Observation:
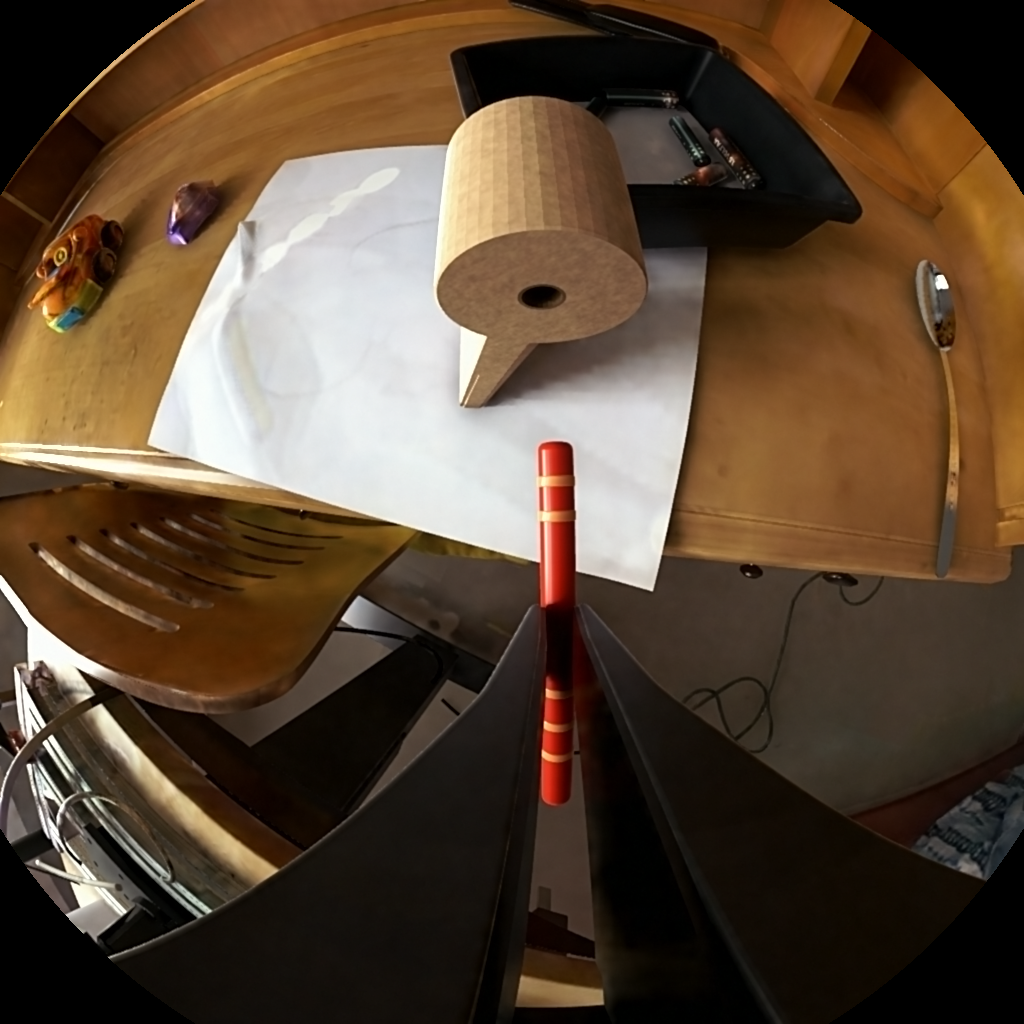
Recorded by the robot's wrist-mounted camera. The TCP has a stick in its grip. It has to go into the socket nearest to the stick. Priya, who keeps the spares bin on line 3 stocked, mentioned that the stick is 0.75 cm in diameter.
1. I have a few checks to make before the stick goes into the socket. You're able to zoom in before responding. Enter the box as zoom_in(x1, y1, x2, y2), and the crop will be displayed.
zoom_in(360, 260, 740, 640)
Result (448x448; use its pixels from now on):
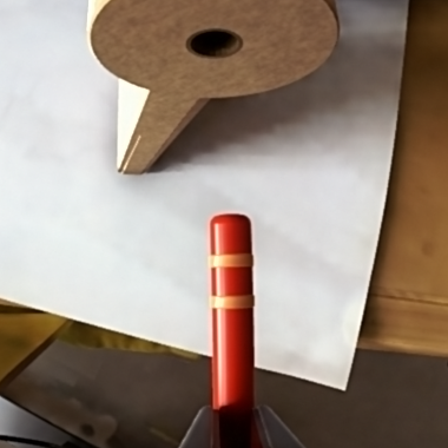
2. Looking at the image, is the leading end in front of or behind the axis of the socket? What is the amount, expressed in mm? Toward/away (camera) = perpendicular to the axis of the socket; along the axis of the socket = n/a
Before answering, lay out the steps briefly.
Leading end at [230, 215], socket at [214, 44]
Gap along the axis ≈ 32.7 mm
Pushed straight in, it lands at [222, 50]
Its miss has a component of 6.4 px away from the viewer
Scale that way ≈ 2.77 px/mm
Offset = 6.4 / 2.77 = 2.3 mm
=> Behind, 2.3 mm
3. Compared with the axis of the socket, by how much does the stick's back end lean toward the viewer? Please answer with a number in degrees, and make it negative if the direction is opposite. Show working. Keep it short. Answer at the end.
If it were straight, the stick would be seen about 77° from end-on
It's seen about 83° from end-on
Its back end leans 83 - 77 = 6° away from the viewer, so its leading end points toward the viewer
=> -6
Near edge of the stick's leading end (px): [230, 212]
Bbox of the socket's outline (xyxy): [190, 31, 238, 56]
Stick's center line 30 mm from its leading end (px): [234, 389]
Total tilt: 6°
